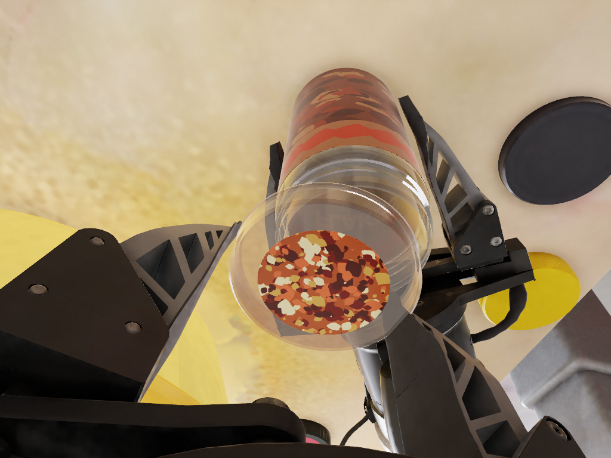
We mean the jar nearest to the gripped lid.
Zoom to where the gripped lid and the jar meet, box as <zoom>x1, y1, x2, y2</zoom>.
<zoom>170, 10, 520, 360</zoom>
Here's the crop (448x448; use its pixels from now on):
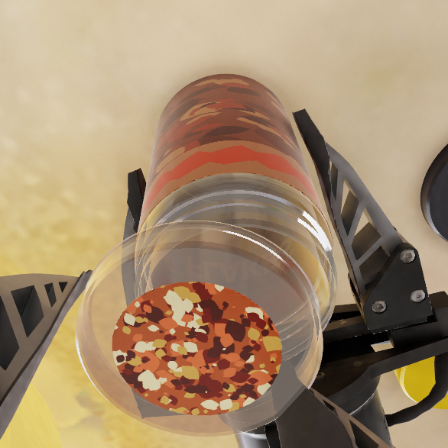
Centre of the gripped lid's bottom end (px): [198, 326]
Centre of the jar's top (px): [235, 305]
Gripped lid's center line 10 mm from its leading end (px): [196, 348]
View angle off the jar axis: 40°
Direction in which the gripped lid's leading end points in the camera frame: [0.11, -0.52, 0.85]
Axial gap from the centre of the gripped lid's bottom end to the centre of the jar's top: 10 mm
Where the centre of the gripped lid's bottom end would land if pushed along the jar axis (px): [198, 302]
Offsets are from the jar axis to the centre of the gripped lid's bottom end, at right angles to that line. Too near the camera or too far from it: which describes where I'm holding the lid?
Too near the camera.
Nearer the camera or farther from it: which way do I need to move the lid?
Farther from it.
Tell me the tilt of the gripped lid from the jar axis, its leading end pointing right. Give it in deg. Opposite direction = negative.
3
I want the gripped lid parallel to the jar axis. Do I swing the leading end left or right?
Left
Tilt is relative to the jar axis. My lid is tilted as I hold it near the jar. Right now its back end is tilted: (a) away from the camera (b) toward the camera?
b
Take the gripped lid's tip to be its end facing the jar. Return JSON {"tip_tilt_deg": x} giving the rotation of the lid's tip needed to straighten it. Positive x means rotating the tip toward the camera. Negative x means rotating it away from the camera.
{"tip_tilt_deg": 6}
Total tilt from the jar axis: 7°
